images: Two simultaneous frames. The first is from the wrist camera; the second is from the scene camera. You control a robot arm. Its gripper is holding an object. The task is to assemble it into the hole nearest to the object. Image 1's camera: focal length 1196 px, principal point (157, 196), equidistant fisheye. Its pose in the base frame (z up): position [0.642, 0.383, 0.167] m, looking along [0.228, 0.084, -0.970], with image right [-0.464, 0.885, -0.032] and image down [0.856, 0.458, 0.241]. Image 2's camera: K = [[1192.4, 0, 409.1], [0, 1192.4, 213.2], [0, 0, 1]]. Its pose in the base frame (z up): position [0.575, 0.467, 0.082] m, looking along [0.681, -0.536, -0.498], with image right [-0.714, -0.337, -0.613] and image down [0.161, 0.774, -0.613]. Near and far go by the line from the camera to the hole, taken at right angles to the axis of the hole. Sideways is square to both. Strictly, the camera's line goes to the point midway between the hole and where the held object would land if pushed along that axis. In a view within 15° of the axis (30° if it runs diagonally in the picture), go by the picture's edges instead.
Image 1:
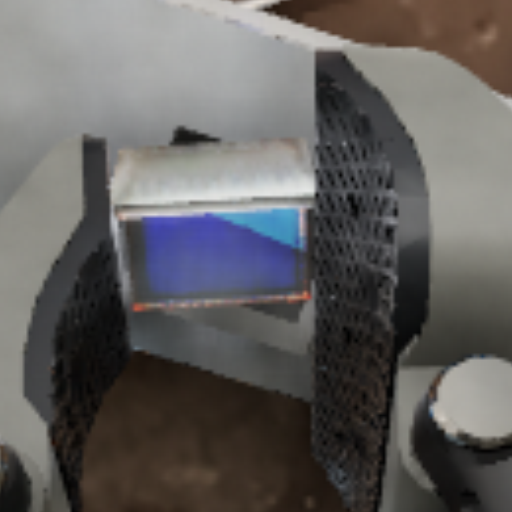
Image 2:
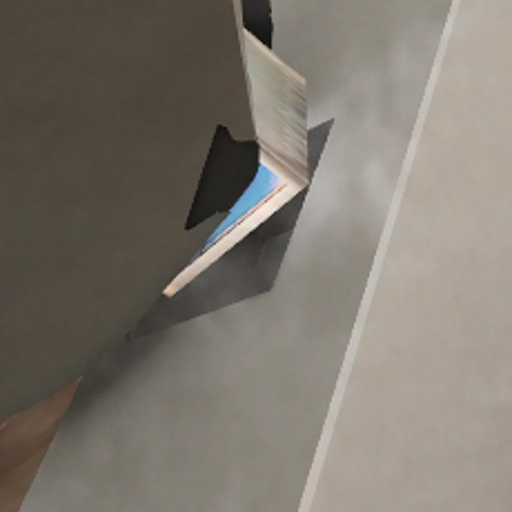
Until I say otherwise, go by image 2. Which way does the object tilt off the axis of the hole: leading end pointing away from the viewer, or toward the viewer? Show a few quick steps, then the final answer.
Leading end at (240, 184)
10 mm back along its center line: (169, 125)
If it were straight, that would be at (173, 122)
The difference has a component of 1.2 px away from the viewer
At about 3.23 px/mm, that's 1.2 / 3.23 = 0.4 mm
Its back end leans asin(0.4 / 10) = 2° that way, so its leading end points toward the viewer
Final answer: Toward

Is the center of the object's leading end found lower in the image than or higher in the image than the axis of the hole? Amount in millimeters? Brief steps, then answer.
Leading end at (240, 184), hole at (230, 229)
Gap along the axis ≈ 2.1 mm
Pushed straight in, it lands at (254, 196)
Its miss has a component of 39.7 px toward the top of the picture
Scale that way ≈ 9.45 px/mm
Offset = 39.7 / 9.45 = 4.2 mm
Final answer: 4.2 mm higher

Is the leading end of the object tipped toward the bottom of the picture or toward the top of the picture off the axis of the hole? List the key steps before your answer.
Leading end at (240, 184)
10 mm back along its center line: (169, 125)
If it were straight, that would be at (173, 122)
The difference has a component of 4.7 px toward the bottom of the picture
At about 9.84 px/mm, that's 4.7 / 9.84 = 0.5 mm
Its back end leans asin(0.5 / 10) = 3° that way, so its leading end points toward the top of the picture
Final answer: Up

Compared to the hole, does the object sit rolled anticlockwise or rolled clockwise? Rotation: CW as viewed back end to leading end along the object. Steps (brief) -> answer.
Across its leading end, its midline runs from (177, 237) to (306, 128)
Matched to the hole, that would run from (184, 214) to (302, 151)
So it's rolled about 22° anticlockwise
Final answer: Anticlockwise
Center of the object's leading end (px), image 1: (217, 224)
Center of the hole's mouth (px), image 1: (242, 244)
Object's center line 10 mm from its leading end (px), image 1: (218, 253)
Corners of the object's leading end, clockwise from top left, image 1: (119, 148), (304, 137), (310, 296), (134, 306)
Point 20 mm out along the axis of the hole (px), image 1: (249, 298)
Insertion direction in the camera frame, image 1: [0.03, -0.24, 0.97]
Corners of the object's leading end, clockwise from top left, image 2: (184, 184), (305, 80), (308, 184), (169, 297)
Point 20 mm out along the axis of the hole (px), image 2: (89, 104)
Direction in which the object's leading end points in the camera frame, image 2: [0.66, 0.59, 0.47]
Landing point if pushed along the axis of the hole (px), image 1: (217, 219)
